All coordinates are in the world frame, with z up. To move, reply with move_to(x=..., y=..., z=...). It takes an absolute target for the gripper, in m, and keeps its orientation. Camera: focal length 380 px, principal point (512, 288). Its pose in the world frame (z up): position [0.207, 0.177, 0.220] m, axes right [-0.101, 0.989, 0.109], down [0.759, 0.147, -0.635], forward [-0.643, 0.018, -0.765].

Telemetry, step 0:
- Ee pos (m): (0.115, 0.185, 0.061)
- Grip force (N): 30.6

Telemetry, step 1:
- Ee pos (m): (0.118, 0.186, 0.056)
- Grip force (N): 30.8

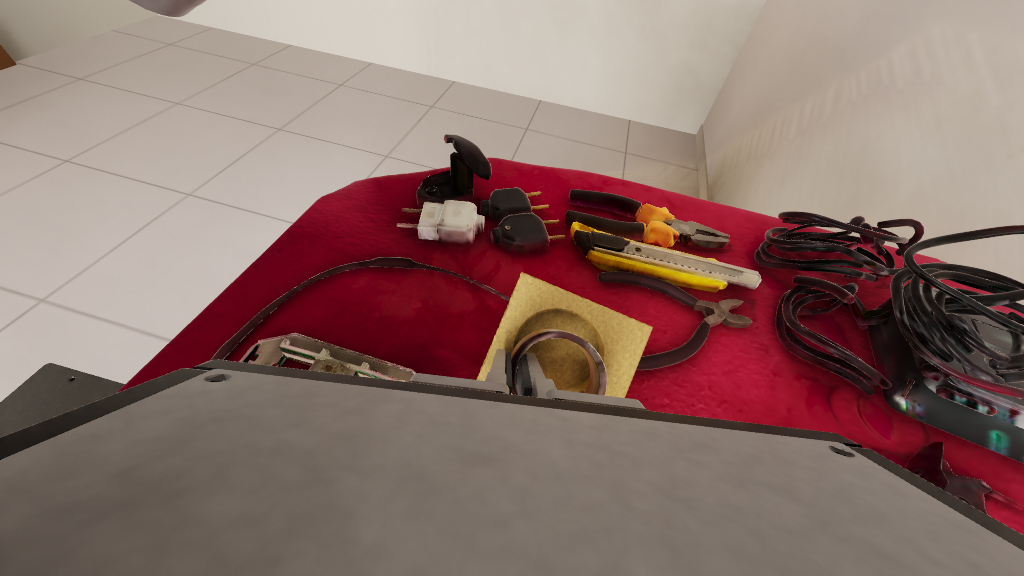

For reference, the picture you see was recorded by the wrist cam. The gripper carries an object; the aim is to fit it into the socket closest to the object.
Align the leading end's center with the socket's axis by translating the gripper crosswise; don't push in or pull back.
move_to(x=0.110, y=0.188, z=0.062)
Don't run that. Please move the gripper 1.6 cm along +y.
move_to(x=0.118, y=0.202, z=0.056)
